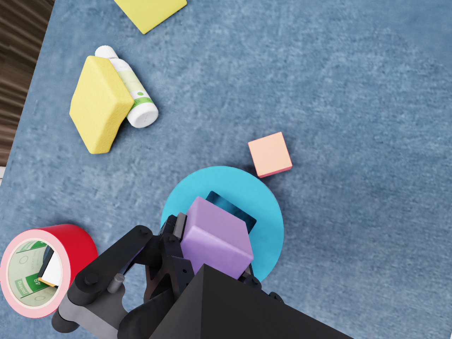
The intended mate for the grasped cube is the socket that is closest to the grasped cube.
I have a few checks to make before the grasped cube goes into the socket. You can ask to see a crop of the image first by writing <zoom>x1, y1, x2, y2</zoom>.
<zoom>160, 150, 290, 280</zoom>
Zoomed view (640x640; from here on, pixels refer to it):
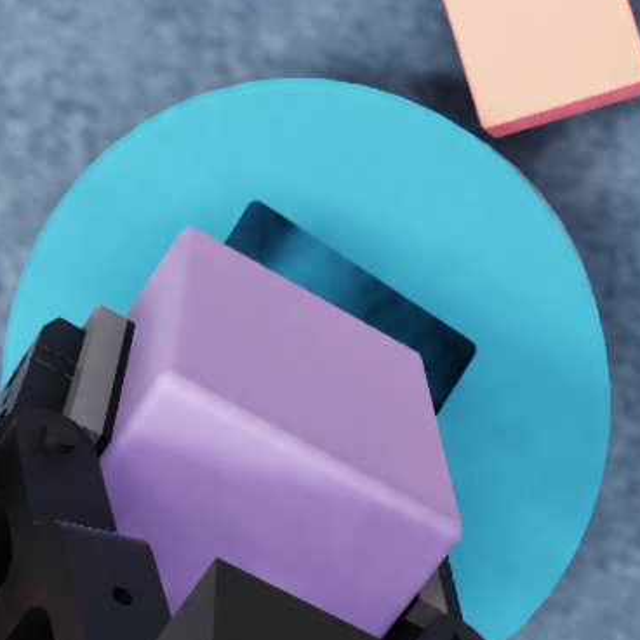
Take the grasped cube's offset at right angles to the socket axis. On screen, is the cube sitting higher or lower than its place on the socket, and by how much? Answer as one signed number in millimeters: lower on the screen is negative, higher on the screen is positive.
+2.3 mm
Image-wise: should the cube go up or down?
Down
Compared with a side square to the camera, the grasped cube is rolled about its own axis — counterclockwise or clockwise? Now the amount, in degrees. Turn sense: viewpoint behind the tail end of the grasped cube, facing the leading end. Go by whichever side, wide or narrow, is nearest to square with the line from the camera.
Clockwise, 29°
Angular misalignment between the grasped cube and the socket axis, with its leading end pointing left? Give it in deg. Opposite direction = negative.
13
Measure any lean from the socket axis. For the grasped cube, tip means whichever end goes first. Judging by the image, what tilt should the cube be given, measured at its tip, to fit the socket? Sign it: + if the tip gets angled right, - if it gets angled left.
13°
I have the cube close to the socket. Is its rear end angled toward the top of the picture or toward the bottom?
Bottom
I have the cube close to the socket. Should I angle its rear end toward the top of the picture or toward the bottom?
Top
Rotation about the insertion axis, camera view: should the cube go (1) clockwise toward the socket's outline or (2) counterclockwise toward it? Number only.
2
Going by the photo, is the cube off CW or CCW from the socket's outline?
It's off 2° CW.
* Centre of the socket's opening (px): (289, 388)
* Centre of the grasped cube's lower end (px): (231, 397)
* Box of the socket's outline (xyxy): [109, 196, 480, 588]
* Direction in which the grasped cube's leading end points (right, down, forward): [-0.05, -0.30, 0.95]
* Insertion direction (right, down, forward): [0.20, 0.08, 0.98]
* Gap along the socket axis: 27.1 mm
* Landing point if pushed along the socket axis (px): (268, 376)
